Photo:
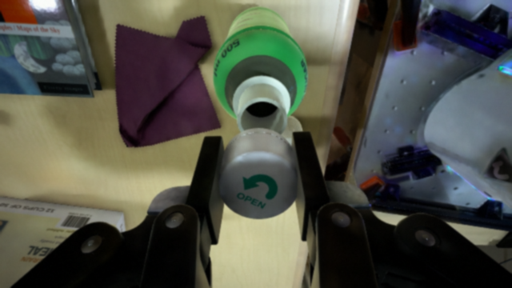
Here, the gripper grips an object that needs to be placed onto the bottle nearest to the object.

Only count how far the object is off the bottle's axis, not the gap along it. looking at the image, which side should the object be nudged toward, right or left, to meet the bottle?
right
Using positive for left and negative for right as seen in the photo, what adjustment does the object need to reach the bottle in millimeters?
-2.0 mm
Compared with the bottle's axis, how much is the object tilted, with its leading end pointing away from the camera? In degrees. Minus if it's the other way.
+8
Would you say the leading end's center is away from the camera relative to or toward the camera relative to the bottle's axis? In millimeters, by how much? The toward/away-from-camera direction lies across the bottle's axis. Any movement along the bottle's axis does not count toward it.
away, 6.5 mm
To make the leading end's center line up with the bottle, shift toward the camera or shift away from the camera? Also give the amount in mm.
toward, 6.5 mm
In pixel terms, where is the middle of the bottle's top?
(262, 121)
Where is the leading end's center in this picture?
(258, 160)
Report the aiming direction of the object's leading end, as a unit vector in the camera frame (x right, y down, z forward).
[0.01, -0.42, 0.91]
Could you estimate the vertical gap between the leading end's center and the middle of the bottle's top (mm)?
23.7 mm
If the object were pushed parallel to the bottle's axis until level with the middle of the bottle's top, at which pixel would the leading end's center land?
(258, 132)
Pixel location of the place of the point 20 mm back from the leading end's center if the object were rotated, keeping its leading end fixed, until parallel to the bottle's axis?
(259, 193)
